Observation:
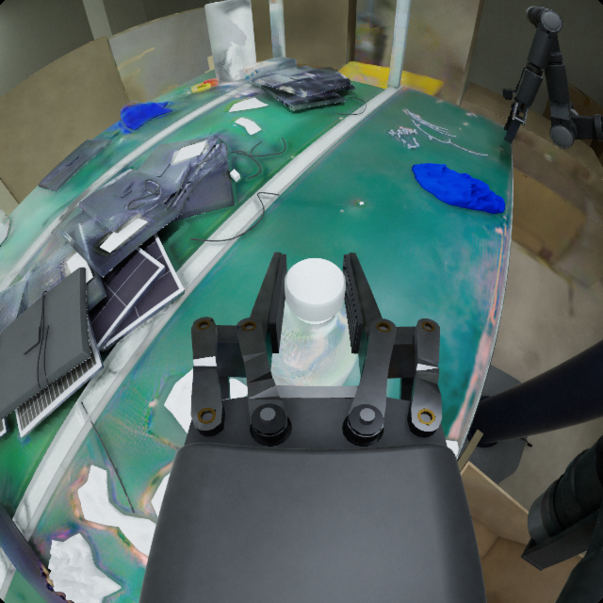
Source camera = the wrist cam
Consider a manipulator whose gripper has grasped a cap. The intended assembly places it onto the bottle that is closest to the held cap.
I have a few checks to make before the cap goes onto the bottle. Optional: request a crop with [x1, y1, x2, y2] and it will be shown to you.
[250, 240, 360, 350]
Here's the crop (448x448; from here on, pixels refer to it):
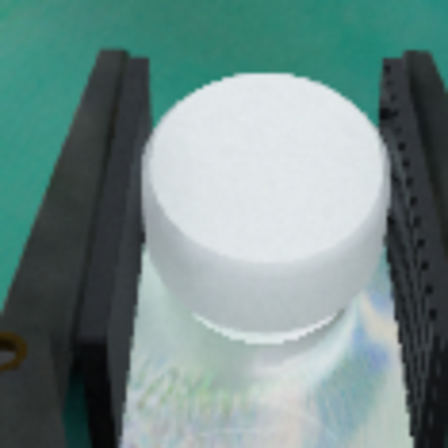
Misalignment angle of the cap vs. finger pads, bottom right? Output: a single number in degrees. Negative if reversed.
0
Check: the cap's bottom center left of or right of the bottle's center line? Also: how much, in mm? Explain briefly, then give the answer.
Bottom at (264, 230), bottle at (263, 257)
Gap along the axis ≈ 12.2 mm
Pushed straight on, it lands at (262, 269)
Its miss has a component of 0.4 px left
Scale that way ≈ 6.29 px/mm
Offset = 0.4 / 6.29 = 0.1 mm
=> left, 0.1 mm
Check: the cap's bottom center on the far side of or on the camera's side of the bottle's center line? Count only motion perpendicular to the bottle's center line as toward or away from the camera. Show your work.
Bottom at (264, 230), bottle at (263, 257)
Gap along the axis ≈ 12.2 mm
Pushed straight on, it lands at (262, 269)
Its miss has a component of 11.8 px towards the camera
Scale that way ≈ 5.57 px/mm
Offset = 11.8 / 5.57 = 2.1 mm
=> camera's side
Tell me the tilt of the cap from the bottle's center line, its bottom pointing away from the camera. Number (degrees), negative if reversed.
-3
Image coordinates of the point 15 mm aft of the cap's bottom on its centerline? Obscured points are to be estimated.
(266, 170)
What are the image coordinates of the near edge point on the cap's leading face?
(260, 336)
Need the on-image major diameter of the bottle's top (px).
188 px
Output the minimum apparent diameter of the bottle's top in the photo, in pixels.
165 px
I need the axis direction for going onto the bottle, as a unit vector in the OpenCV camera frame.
[0.02, 0.49, 0.87]
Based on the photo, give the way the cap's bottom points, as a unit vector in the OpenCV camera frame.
[0.02, 0.53, 0.85]
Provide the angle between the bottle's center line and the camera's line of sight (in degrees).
29 deg
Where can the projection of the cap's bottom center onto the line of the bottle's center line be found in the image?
(265, 217)
